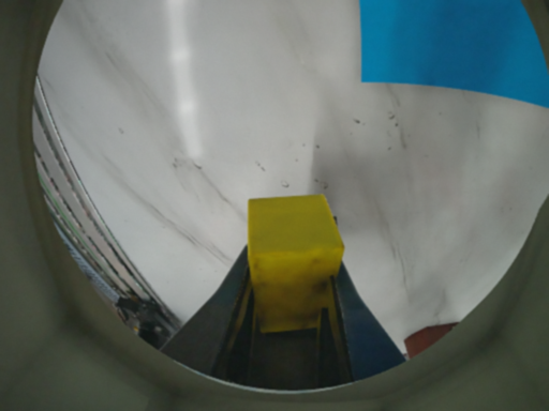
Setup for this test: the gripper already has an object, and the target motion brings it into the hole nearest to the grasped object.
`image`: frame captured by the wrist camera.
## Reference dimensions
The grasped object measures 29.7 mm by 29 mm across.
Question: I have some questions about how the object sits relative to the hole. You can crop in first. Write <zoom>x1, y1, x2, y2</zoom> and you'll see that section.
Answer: <zoom>170, 170, 370, 370</zoom>
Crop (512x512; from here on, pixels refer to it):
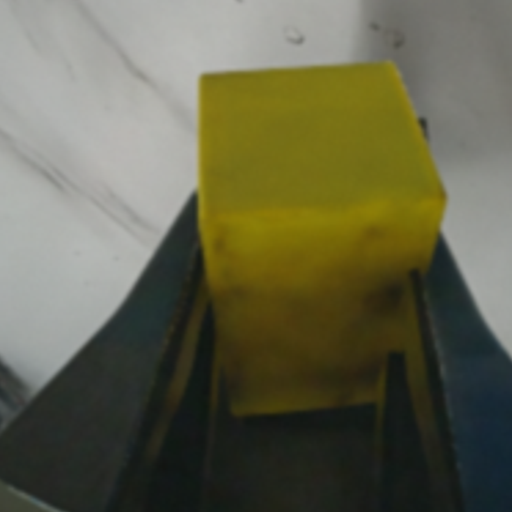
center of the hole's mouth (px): x=322, y=357
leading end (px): x=302, y=345
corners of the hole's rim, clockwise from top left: x=250, y=287, x=398, y=292, x=403, y=430, x=237, y=425
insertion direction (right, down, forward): [0.02, 0.70, 0.71]
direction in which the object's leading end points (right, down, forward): [0.02, 0.79, 0.61]
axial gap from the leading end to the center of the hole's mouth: 7 mm
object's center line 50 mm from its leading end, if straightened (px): x=312, y=205
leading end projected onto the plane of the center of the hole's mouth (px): x=301, y=357
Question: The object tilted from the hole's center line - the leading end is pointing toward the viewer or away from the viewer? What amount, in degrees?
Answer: toward, 7 degrees
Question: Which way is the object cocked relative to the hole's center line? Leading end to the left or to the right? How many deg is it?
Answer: right, 1 degree
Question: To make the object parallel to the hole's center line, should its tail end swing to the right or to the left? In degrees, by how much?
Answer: right, 1 degree
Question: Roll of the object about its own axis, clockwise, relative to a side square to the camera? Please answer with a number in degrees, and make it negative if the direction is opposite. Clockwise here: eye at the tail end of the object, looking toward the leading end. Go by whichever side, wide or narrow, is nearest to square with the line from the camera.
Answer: -9
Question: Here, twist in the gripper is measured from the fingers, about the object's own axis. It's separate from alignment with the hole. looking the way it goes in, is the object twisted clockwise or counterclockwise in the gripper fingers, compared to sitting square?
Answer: counterclockwise
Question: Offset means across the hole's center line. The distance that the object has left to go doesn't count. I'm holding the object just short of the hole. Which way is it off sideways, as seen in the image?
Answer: Left.
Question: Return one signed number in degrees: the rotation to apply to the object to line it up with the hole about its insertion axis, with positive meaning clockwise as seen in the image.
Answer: 9
